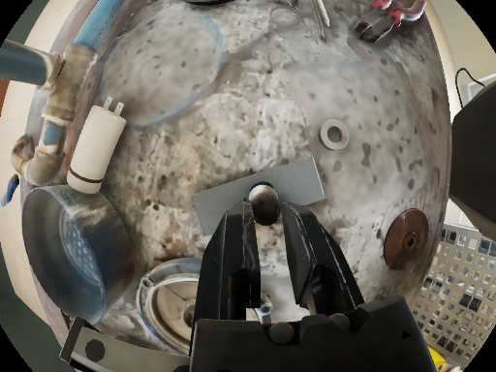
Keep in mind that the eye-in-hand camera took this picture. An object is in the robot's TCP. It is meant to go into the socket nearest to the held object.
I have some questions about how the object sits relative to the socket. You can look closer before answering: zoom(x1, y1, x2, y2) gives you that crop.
zoom(220, 140, 320, 240)
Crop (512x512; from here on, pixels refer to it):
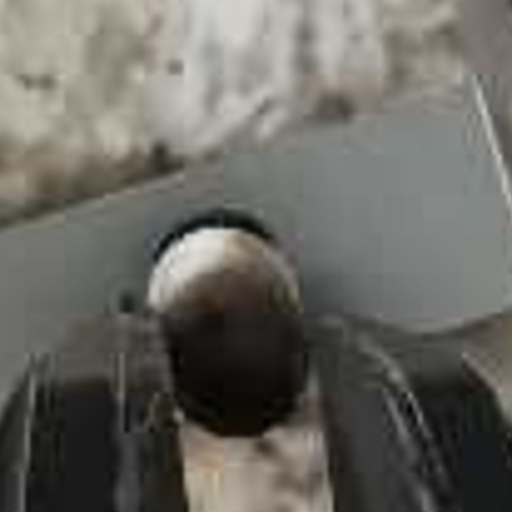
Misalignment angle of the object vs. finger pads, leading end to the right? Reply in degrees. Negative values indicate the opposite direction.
0
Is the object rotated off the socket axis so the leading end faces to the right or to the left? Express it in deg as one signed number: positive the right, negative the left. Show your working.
Leading end at (221, 298)
10 mm back along its center line: (229, 341)
If it were straight, that would be at (225, 310)
The difference has a component of 4.5 px to the right
At about 9.65 px/mm, that's 4.5 / 9.65 = 0.5 mm
Its tail end leans asin(0.5 / 10) = 3° that way, so its leading end points to the left
=> -3
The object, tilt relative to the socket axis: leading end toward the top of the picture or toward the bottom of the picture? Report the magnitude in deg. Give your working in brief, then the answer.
Leading end at (221, 298)
10 mm back along its center line: (229, 341)
If it were straight, that would be at (225, 310)
The difference has a component of 31.1 px toward the bottom of the picture
At about 9.53 px/mm, that's 31.1 / 9.53 = 3.3 mm
Its tail end leans asin(3.3 / 10) = 19° that way, so its leading end points toward the top of the picture
=> up, 19°
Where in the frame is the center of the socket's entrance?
(222, 286)
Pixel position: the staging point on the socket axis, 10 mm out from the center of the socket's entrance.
(225, 297)
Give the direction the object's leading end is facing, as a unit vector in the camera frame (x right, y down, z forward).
[-0.01, -0.39, 0.92]
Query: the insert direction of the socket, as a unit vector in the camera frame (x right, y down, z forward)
[0.04, -0.07, 1.00]
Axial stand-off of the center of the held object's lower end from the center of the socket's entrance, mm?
Hard to tell when looking along the axis: probably 3 to 16 mm. A side view would help.
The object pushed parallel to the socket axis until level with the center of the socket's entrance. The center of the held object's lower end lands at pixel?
(218, 288)
